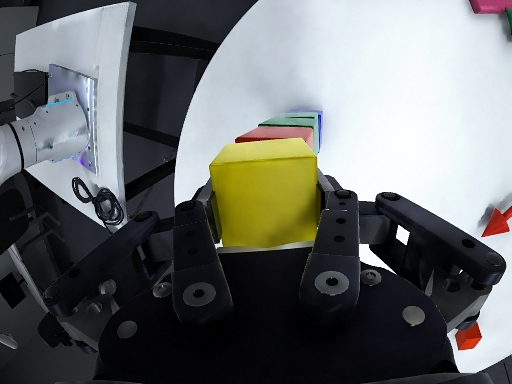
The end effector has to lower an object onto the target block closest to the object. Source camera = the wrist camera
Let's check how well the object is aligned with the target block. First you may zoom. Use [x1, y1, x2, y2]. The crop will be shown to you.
[190, 70, 360, 240]
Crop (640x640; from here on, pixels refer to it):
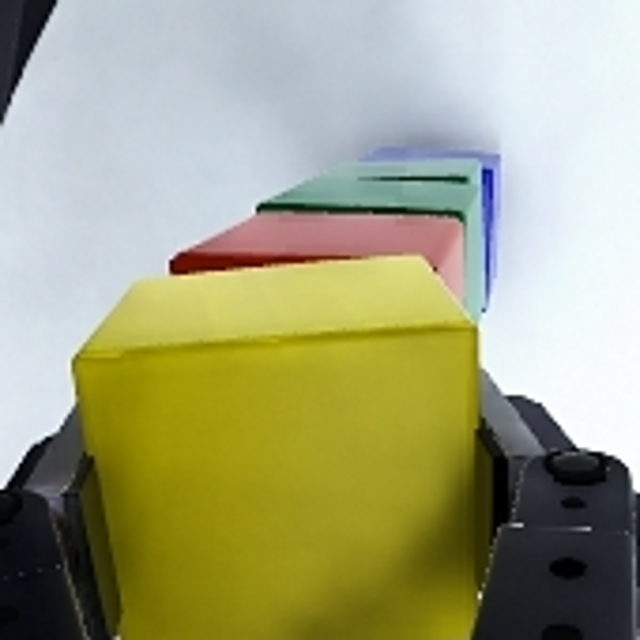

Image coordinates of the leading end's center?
(289, 403)

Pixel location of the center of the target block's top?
(299, 386)

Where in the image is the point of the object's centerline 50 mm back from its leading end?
(294, 532)

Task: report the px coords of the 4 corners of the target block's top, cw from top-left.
(165, 254), (435, 261), (429, 517), (185, 491)

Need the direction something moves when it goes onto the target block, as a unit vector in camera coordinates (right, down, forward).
[0.32, -0.41, 0.86]

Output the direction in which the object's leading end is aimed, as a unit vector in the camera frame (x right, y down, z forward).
[0.03, -0.38, 0.92]

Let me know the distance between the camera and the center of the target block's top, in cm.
17.1 cm

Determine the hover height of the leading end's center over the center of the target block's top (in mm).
9.1 mm

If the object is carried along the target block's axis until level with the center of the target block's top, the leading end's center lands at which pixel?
(302, 385)

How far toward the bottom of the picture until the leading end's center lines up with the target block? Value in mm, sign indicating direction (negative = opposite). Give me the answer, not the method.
0.2

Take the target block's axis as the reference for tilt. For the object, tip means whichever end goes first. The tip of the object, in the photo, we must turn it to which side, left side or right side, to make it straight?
right

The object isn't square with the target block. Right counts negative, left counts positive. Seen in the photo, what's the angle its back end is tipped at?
-17°

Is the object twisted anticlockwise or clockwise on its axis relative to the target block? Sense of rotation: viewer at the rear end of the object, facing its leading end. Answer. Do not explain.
Anticlockwise

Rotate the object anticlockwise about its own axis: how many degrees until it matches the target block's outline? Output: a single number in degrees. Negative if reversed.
-3

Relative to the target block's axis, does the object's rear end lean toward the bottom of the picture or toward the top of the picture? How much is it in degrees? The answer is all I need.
Up, 3 degrees

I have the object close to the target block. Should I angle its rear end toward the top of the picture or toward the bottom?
Bottom
